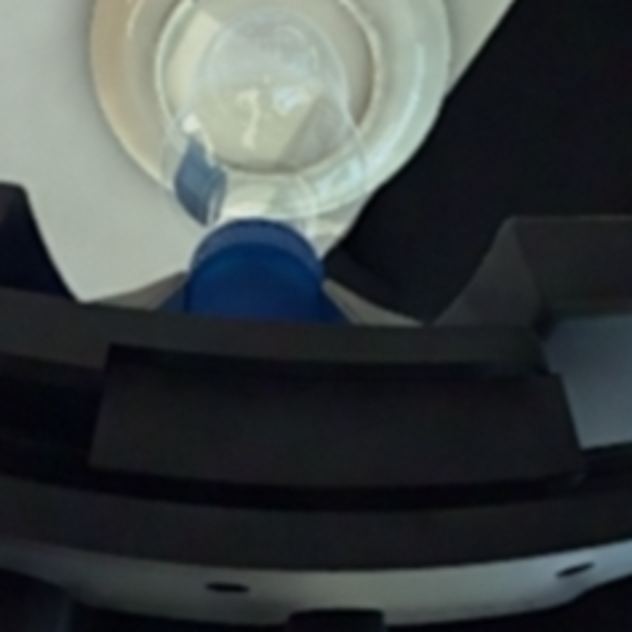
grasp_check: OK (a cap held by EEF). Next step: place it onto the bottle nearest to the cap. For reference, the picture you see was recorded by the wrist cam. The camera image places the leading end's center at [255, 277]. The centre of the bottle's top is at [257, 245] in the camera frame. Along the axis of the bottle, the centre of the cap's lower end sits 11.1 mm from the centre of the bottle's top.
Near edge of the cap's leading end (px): [260, 216]
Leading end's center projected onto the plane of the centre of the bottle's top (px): [257, 252]
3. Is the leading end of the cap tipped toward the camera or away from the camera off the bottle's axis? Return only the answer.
Away
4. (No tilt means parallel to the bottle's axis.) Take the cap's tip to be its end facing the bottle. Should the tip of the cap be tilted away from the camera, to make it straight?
No
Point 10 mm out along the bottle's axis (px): [255, 267]
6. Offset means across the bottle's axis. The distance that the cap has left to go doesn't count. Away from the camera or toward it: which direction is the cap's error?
Away from the camera.
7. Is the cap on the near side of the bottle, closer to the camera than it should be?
No
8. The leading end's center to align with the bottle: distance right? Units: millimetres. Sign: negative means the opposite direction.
0
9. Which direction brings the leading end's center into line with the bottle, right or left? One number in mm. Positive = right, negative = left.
0
